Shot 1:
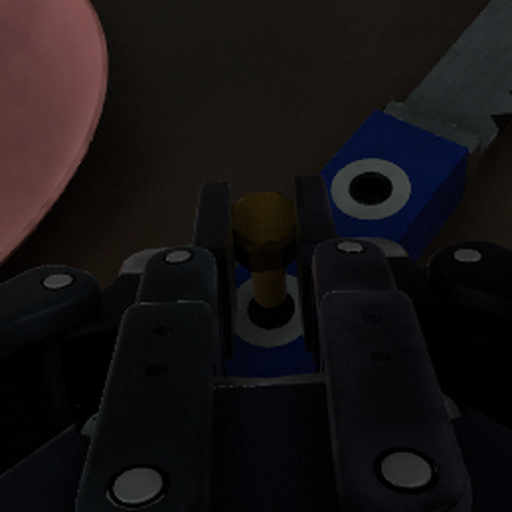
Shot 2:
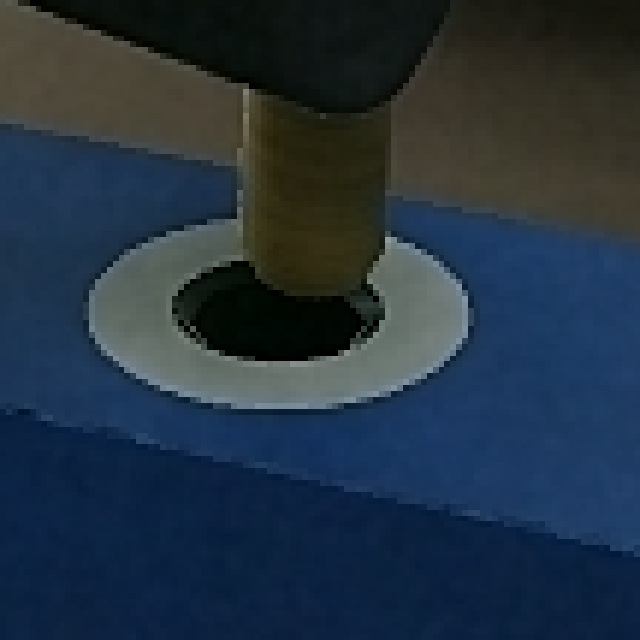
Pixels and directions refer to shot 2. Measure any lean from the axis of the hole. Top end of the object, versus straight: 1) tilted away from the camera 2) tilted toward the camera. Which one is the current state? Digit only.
2
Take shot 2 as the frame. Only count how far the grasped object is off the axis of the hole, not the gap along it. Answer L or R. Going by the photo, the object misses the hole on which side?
R
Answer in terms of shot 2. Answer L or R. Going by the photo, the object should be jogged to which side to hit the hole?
L
